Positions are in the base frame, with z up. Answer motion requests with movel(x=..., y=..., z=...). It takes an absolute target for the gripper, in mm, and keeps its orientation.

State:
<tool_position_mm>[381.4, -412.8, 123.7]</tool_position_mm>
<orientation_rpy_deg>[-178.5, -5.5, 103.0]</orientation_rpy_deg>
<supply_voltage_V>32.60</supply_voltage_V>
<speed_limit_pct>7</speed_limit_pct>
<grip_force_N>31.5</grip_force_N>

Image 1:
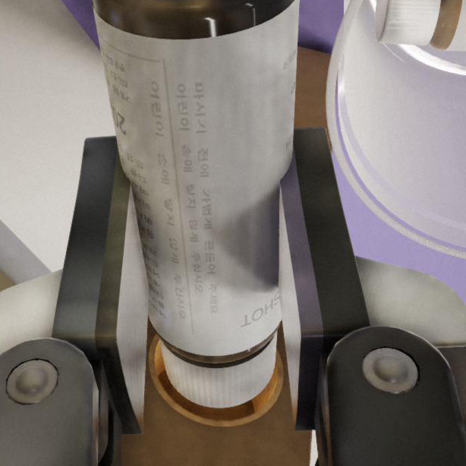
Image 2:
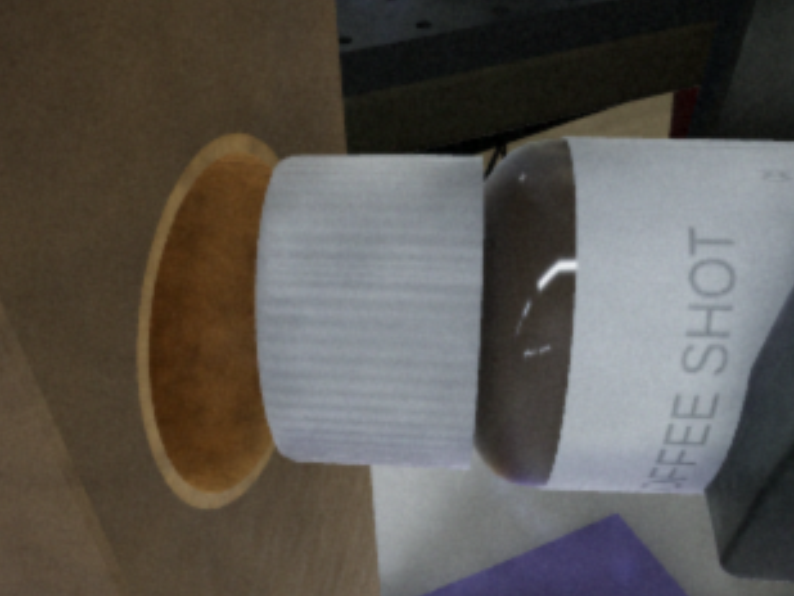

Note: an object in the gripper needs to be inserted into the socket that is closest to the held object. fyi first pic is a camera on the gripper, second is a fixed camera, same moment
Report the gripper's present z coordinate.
123.7 mm
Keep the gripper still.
movel(x=381.4, y=-412.8, z=123.7)
